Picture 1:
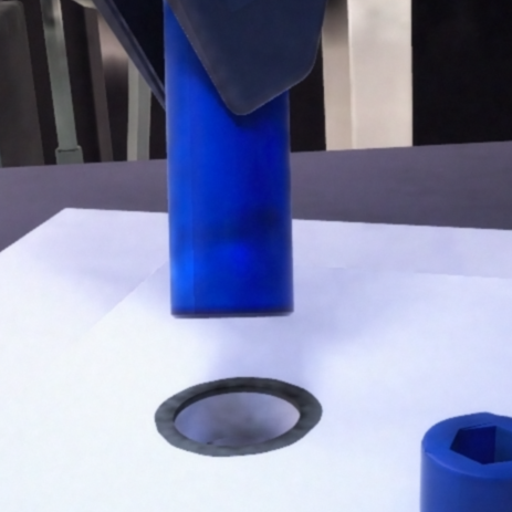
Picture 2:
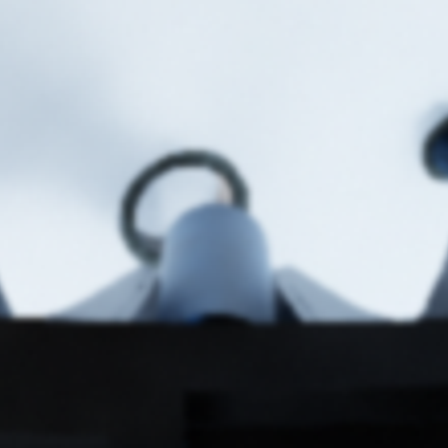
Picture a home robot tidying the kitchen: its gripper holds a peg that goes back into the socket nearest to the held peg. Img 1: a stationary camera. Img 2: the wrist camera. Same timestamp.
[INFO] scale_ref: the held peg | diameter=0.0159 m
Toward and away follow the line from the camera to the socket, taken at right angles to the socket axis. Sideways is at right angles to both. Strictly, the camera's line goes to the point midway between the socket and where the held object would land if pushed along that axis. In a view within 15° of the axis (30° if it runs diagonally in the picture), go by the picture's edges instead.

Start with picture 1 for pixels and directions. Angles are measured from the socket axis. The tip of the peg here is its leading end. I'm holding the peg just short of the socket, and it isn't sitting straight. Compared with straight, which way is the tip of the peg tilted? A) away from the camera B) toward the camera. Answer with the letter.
B
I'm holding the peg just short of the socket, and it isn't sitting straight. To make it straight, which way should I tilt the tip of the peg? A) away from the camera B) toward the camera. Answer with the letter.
A
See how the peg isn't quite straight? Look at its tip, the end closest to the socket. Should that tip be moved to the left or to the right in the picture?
Right
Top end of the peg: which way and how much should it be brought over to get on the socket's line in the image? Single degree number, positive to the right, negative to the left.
-3°
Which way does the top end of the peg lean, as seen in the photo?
Right
